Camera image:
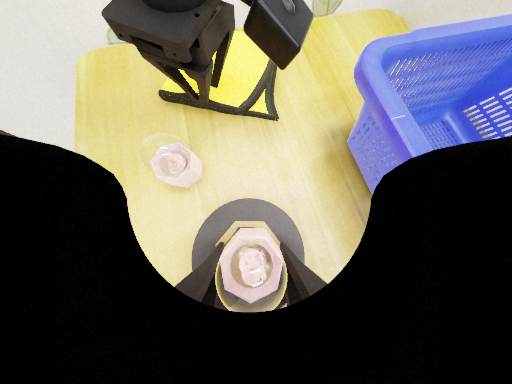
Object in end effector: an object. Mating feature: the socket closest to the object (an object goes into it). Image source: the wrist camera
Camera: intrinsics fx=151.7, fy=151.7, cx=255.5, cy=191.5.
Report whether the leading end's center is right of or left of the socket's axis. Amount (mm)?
3 mm right
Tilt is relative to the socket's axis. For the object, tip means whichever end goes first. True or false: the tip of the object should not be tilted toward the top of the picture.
True
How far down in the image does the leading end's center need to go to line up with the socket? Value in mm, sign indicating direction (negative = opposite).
0
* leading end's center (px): [252, 254]
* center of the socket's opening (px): [249, 253]
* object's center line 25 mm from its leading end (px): [252, 263]
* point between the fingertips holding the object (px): [252, 246]
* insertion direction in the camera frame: [-0.04, 0.26, 0.97]
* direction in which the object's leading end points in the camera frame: [-0.03, 0.15, 0.99]
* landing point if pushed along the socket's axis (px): [251, 253]
